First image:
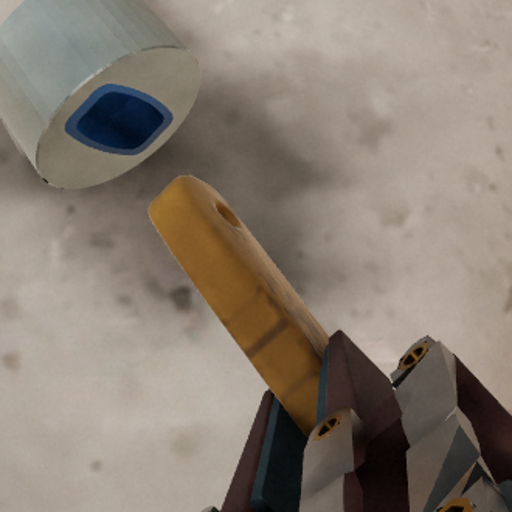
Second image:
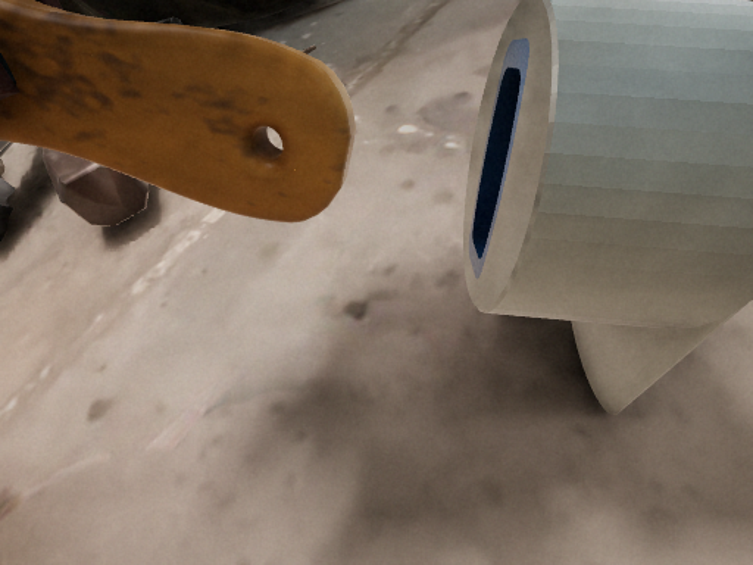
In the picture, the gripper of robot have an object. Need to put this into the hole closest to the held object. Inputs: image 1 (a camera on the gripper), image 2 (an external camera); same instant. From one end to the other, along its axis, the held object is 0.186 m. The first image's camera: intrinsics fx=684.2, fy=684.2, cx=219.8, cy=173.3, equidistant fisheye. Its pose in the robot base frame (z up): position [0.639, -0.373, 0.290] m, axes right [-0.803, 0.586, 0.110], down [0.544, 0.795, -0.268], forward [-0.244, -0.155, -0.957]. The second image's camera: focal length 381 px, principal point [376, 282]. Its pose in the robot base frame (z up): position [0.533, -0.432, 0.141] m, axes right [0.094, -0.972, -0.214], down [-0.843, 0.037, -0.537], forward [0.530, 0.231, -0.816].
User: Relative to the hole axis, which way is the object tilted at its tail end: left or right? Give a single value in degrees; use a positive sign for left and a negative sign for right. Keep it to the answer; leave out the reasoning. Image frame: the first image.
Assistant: 2
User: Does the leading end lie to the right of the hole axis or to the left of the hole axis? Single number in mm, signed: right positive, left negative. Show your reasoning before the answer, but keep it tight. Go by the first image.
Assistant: Leading end at [178, 194], hole at [122, 122]
Gap along the axis ≈ 32.1 mm
Pushed straight in, it lands at [122, 122]
Its miss has a component of 0.1 px left
Scale that way ≈ 3.08 px/mm
Offset = 0.1 / 3.08 = 0.0 mm
Final answer: 0.0
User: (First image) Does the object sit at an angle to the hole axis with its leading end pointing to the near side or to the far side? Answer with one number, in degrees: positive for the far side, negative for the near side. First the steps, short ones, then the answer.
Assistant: If it were straight, the object would be seen about 68° from end-on
It's seen about 57° from end-on
Its tail end leans 68 - 57 = 11° to the near side, so its leading end points to the far side
Final answer: 11
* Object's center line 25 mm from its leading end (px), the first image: [221, 253]
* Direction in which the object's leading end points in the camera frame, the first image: [-0.52, -0.67, 0.53]
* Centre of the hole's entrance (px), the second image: [492, 169]
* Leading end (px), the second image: [348, 158]
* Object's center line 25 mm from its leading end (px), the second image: [238, 129]
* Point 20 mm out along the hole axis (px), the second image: [402, 163]
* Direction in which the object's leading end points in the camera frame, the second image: [0.97, 0.23, 0.06]
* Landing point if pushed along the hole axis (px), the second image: [492, 168]
